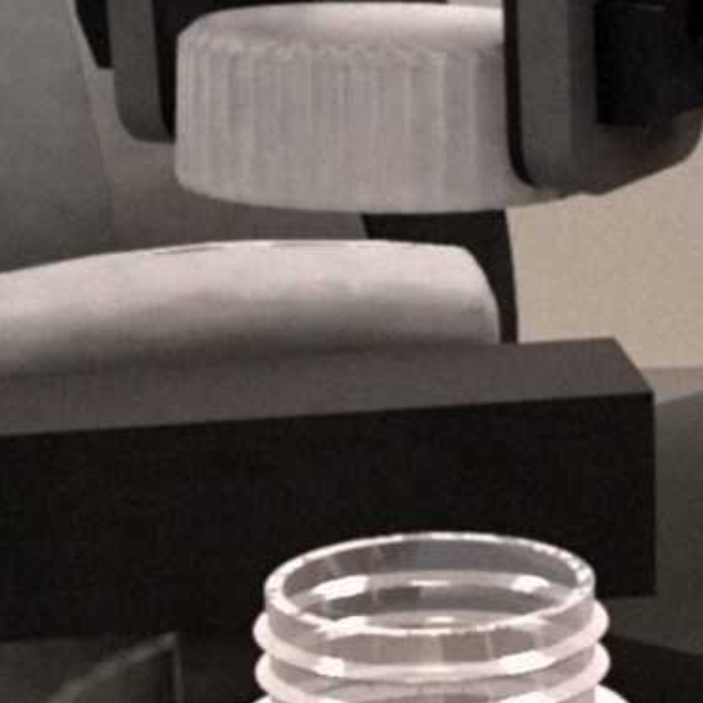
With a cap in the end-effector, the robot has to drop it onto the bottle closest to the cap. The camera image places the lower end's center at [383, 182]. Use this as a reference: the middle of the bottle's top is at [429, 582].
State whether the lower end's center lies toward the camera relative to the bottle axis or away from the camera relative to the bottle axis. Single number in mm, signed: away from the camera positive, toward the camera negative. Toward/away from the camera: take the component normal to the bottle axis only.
-5
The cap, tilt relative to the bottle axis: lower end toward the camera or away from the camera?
toward
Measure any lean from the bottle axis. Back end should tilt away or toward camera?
toward
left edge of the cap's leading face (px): [175, 180]
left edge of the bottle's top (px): [264, 588]
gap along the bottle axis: 39 mm
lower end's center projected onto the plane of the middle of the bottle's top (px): [398, 598]
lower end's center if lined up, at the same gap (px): [416, 169]
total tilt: 6°
